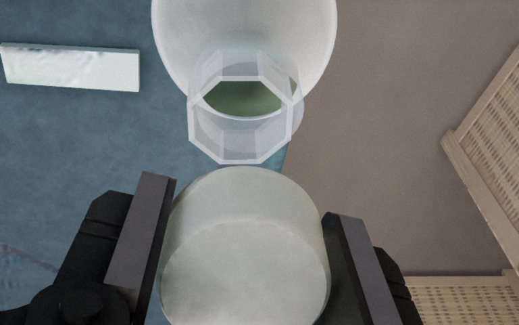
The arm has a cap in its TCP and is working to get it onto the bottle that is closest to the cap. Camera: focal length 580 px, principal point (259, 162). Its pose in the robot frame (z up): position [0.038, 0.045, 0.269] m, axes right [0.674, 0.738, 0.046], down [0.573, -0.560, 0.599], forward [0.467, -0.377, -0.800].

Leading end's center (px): (242, 237)
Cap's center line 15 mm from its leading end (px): (243, 284)
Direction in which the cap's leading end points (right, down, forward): [-0.04, -0.44, 0.90]
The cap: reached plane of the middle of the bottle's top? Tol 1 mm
No
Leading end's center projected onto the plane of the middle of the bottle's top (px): (239, 148)
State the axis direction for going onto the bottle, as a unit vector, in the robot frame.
[0.00, 0.00, -1.00]
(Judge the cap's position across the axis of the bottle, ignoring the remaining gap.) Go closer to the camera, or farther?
Closer.
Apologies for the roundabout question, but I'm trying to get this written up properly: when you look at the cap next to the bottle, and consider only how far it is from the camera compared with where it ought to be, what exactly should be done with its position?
Move it closer to the camera
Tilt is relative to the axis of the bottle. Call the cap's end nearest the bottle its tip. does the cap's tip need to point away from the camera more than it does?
no
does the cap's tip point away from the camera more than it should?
yes
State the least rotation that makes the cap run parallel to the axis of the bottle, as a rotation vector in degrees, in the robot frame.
[7, 8, 0]
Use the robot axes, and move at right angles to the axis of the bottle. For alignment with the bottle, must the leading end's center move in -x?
Yes
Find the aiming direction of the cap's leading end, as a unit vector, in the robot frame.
[0.14, -0.12, -0.98]
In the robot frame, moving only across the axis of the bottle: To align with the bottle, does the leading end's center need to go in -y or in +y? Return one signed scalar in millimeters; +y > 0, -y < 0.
5.3
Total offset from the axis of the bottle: 7.5 mm
